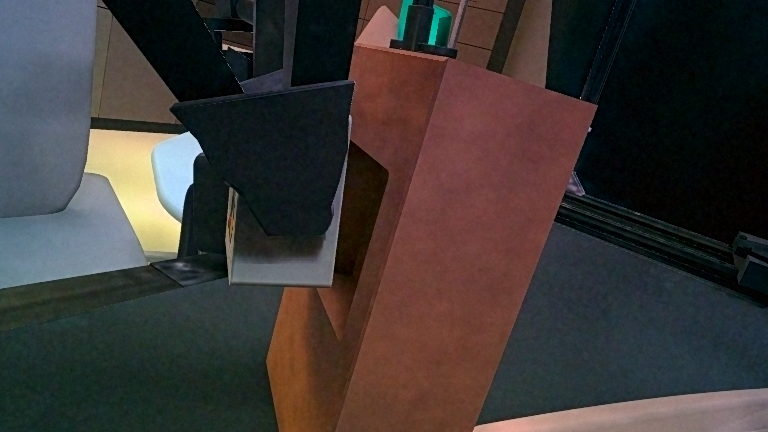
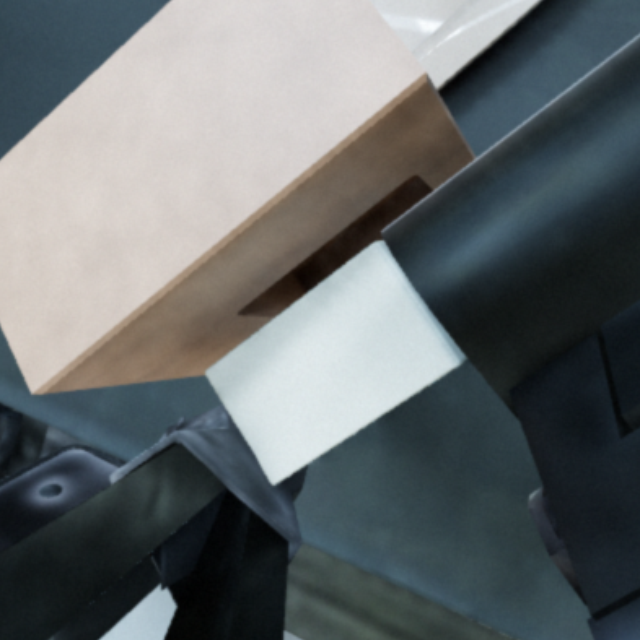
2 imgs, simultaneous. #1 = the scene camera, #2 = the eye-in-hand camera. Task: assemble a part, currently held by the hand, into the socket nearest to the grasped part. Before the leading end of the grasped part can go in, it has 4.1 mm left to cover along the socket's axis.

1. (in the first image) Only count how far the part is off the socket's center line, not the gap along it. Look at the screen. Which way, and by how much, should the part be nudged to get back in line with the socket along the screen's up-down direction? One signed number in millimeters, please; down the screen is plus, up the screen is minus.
+8.3 mm
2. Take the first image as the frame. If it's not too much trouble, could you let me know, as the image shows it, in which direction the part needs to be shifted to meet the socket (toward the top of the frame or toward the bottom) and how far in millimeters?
Toward the bottom of the frame, 8.3 mm
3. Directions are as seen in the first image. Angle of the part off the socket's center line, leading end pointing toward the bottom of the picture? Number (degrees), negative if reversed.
-6
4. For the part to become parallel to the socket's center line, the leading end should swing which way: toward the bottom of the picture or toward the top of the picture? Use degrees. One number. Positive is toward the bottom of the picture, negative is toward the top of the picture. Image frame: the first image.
6
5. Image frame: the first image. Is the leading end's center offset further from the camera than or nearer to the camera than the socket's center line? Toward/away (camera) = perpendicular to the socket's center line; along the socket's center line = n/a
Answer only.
further
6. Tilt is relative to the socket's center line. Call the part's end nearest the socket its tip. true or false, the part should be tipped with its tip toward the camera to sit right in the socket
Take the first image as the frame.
false
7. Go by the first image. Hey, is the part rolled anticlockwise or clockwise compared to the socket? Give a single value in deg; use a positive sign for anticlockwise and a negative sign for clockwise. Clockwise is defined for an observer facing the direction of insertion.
7
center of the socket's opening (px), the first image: (341, 228)
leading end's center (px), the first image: (326, 190)
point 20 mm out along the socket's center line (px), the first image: (257, 214)
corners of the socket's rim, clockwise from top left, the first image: (343, 133), (390, 172), (340, 344), (307, 268)
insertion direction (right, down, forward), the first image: [0.91, 0.17, 0.38]
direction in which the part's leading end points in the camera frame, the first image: [0.94, 0.07, 0.32]
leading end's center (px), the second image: (331, 296)
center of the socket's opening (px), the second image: (361, 259)
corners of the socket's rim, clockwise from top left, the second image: (233, 315), (415, 172), (460, 216), (324, 319)
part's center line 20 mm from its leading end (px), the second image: (393, 390)
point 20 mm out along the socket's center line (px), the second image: (420, 347)
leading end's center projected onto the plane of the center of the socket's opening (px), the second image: (320, 278)
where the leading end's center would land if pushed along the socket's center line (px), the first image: (342, 193)
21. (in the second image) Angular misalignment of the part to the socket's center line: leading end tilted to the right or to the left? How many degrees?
0°
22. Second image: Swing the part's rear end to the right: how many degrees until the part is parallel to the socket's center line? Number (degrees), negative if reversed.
0
